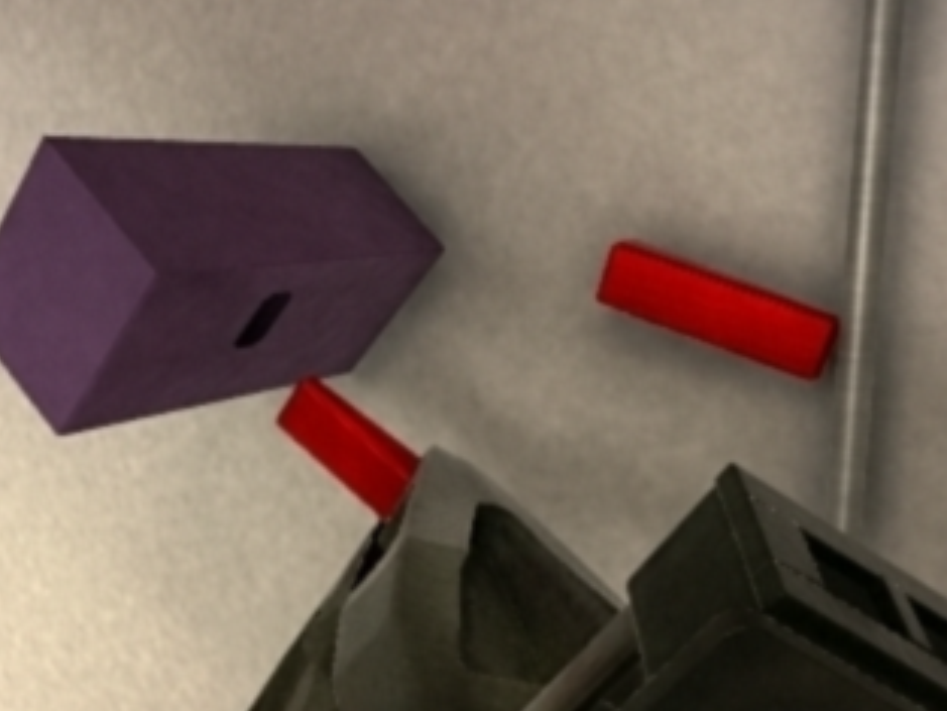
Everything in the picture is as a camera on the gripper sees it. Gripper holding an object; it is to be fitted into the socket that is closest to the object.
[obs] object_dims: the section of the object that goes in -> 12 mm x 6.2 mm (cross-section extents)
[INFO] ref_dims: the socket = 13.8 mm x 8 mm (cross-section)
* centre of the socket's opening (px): (263,320)
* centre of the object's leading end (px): (290,397)
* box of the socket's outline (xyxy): [233, 291, 292, 348]
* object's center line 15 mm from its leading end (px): (355,450)
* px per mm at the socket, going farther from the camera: 2.3
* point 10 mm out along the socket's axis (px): (297,361)
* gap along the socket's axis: 12.2 mm
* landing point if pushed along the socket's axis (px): (249,347)
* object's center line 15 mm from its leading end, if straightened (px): (342,459)
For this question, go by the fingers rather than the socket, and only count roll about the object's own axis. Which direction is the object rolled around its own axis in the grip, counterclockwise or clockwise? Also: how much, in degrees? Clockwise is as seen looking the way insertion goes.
3.8° counterclockwise
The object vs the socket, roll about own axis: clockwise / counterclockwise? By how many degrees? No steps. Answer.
0.9° counterclockwise
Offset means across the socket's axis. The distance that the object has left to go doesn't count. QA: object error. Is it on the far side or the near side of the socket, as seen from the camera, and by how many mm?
Far side, 5.5 mm
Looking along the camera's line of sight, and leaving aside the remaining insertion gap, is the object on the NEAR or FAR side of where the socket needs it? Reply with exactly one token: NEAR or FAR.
FAR
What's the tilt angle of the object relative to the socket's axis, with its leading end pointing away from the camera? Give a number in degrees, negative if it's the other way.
-9.1
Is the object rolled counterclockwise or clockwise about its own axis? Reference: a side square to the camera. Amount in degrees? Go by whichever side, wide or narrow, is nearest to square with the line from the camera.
33.3° counterclockwise
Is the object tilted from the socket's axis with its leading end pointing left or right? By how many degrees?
10.7° left
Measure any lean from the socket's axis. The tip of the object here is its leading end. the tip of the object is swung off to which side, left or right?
left
